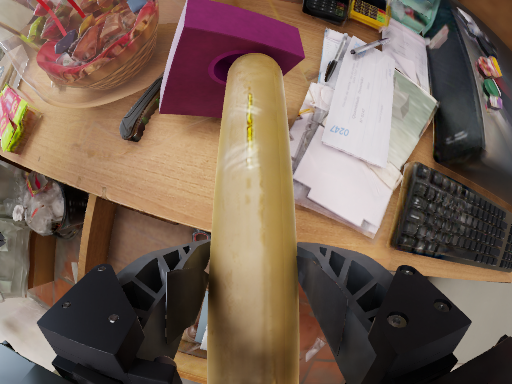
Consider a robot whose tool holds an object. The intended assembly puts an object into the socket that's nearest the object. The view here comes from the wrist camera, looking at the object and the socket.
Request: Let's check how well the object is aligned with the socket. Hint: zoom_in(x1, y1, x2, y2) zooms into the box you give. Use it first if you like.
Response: zoom_in(100, 0, 400, 300)
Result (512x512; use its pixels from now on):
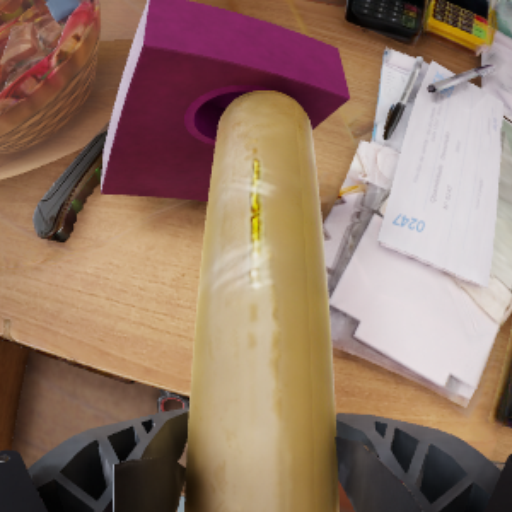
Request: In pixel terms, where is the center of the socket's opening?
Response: x=239, y=119
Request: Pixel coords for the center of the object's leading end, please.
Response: x=264, y=125
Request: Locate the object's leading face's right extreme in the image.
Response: x=307, y=124
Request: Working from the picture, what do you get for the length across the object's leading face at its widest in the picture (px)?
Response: 86 px
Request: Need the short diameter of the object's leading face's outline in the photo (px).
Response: 66 px
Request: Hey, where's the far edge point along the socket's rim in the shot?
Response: x=242, y=142
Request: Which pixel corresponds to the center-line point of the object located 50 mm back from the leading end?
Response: x=263, y=201
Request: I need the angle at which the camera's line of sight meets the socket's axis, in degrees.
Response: 55°
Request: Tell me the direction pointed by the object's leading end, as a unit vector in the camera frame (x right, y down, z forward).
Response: [0.00, -0.92, 0.40]
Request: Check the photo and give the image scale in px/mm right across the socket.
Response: 2.0
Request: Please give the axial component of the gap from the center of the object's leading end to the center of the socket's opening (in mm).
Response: 9.0 mm
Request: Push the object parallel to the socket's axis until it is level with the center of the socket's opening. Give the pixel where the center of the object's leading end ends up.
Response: x=263, y=110
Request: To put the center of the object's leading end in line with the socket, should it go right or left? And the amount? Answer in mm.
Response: left, 11.7 mm
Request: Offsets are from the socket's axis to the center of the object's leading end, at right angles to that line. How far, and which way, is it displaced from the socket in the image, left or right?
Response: 11.7 mm right
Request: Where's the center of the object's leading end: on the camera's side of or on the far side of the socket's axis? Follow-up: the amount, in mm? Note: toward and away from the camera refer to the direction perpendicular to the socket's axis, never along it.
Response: camera's side, 5.9 mm
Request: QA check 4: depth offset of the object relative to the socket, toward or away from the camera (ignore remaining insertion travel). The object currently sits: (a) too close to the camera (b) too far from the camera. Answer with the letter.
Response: a
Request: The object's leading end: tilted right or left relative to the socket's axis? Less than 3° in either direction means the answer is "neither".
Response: right
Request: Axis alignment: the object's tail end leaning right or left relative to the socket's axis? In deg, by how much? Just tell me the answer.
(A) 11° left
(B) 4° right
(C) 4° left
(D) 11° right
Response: C
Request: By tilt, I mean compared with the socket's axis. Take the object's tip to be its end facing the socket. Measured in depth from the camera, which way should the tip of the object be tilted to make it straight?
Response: Toward the camera
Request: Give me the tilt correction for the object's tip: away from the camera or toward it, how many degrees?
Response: Toward the camera, 19°
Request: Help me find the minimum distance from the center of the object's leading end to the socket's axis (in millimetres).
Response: 13.1 mm
